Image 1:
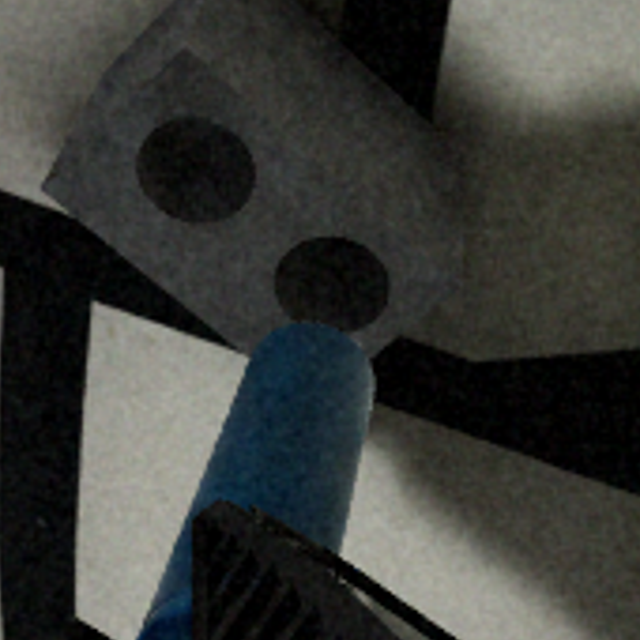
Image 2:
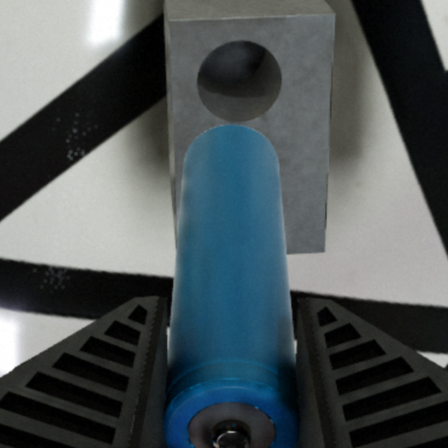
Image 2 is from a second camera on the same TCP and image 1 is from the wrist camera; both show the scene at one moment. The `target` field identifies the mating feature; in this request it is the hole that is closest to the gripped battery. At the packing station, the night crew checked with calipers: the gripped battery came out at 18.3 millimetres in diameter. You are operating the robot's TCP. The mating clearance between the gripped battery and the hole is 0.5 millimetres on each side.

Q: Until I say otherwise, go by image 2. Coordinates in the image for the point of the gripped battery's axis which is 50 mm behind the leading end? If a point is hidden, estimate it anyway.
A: (231, 344)
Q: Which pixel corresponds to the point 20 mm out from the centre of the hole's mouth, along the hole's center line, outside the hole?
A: (249, 112)
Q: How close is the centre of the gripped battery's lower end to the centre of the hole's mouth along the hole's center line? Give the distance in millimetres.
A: 35.2 mm
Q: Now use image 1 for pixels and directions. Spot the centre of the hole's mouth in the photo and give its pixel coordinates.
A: (331, 286)
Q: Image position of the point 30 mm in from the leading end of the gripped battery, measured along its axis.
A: (276, 491)
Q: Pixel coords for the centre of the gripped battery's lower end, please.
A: (310, 379)
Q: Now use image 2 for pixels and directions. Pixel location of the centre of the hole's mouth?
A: (239, 82)
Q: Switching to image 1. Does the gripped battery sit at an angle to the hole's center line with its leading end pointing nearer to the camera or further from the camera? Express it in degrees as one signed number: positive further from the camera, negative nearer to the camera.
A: 9
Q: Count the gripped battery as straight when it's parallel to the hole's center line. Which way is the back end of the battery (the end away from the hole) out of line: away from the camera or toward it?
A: Toward it
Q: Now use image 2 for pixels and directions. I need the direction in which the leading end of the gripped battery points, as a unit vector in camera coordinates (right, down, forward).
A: [0.02, -0.55, 0.84]
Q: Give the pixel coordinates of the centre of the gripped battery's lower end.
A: (231, 164)
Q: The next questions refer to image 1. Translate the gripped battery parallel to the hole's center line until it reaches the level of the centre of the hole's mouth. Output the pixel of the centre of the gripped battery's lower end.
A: (332, 249)
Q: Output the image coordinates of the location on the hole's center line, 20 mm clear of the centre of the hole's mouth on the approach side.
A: (320, 357)
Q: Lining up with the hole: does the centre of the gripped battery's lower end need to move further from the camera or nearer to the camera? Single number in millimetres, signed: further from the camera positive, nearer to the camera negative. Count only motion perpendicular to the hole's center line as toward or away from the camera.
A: 7.2
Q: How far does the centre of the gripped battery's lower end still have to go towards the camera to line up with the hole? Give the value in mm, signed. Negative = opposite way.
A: -7.2
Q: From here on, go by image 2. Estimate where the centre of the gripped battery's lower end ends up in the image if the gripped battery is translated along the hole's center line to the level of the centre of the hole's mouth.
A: (216, 103)
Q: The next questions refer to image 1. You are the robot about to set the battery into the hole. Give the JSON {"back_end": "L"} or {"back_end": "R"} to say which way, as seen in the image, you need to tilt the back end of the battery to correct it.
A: {"back_end": "R"}
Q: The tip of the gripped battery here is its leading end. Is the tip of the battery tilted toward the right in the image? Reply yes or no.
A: yes
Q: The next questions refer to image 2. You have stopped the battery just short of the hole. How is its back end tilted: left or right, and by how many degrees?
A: Left, 7°
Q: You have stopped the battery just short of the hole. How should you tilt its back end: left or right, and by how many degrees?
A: Right, 7°
